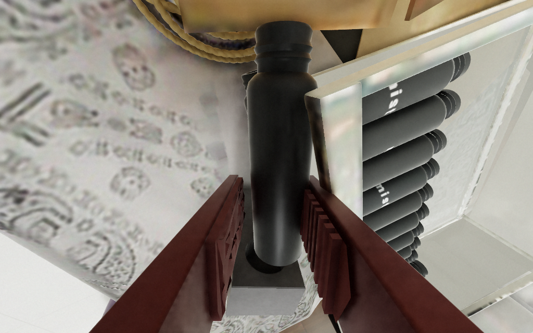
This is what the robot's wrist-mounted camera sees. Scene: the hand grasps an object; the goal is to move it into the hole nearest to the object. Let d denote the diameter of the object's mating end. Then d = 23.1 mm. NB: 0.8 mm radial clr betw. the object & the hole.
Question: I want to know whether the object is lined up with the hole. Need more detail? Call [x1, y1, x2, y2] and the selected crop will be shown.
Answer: [160, 23, 470, 333]
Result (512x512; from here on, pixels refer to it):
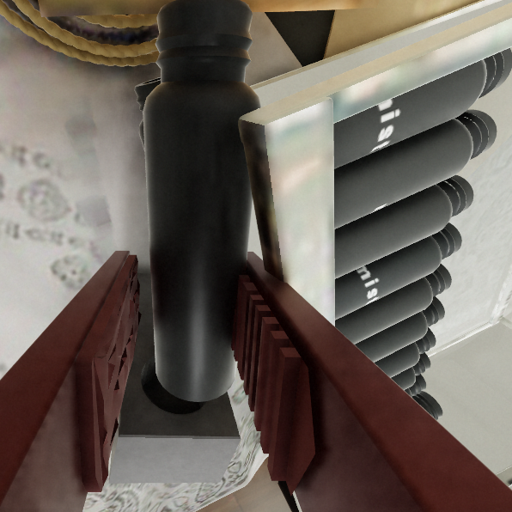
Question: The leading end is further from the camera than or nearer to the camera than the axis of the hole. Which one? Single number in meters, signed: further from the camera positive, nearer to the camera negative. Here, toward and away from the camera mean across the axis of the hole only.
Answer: -0.0097
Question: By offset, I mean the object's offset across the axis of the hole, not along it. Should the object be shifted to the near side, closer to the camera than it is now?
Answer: No
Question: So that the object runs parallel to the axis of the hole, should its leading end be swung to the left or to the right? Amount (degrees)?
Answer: 12.1° left
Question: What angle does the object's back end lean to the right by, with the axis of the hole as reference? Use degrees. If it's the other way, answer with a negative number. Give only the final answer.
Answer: -12.1
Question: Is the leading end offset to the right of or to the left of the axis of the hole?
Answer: right
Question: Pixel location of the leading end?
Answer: (195, 369)
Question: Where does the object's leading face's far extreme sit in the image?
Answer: (202, 341)
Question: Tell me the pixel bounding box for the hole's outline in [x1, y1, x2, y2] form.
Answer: [140, 351, 210, 414]
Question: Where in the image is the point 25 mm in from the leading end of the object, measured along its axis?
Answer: (197, 298)
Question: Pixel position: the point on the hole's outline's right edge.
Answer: (210, 393)
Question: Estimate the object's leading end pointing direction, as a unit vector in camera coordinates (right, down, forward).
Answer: [0.01, 0.91, 0.41]
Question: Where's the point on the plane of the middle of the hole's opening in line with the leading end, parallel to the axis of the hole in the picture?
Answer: (182, 409)
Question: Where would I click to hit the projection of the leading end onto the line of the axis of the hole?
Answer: (187, 341)
